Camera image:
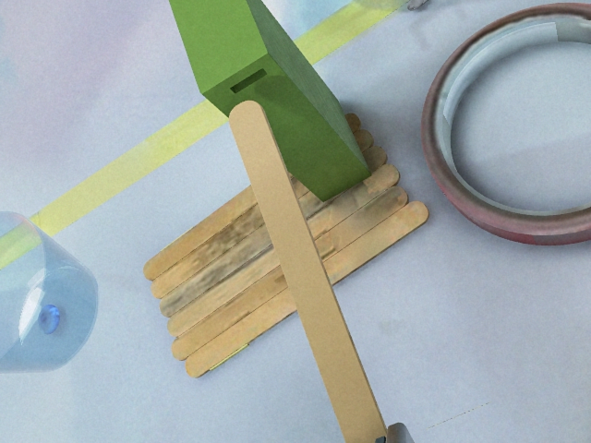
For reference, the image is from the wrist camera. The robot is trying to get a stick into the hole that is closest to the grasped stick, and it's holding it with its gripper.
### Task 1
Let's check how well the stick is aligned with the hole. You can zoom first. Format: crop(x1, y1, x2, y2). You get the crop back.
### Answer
crop(100, 20, 350, 270)
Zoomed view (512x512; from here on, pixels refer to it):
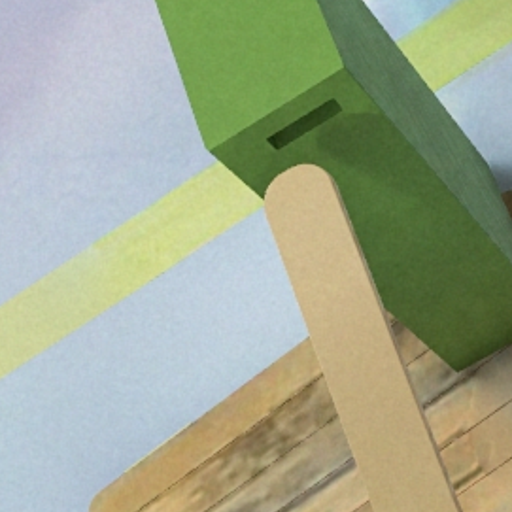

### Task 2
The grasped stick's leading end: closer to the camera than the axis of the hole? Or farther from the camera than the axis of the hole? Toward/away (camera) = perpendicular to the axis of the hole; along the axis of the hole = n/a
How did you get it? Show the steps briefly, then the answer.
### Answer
Leading end at (290, 171), hole at (304, 124)
Gap along the axis ≈ 13.6 mm
Pushed straight in, it lands at (261, 93)
Its miss has a component of 44.8 px closer to the camera
Scale that way ≈ 5.05 px/mm
Offset = 44.8 / 5.05 = 8.9 mm
Answer: closer

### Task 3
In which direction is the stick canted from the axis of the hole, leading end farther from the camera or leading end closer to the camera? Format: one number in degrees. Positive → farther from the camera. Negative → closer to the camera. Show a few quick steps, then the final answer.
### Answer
Leading end at (290, 171)
30 mm back along its center line: (370, 385)
If it were straight, that would be at (363, 367)
The difference has a component of 24.1 px farther from the camera
At about 4.15 px/mm, that's 24.1 / 4.15 = 5.8 mm
Its tail end leans asin(5.8 / 30) = 11° that way, so its leading end points closer to the camera
Answer: -11

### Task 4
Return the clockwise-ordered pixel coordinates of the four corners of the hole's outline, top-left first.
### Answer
(265, 139), (333, 97), (344, 109), (277, 150)

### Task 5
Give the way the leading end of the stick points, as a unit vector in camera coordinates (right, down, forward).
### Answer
[-0.34, -0.90, 0.28]

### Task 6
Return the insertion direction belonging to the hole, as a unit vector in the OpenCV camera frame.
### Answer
[-0.32, -0.83, 0.46]
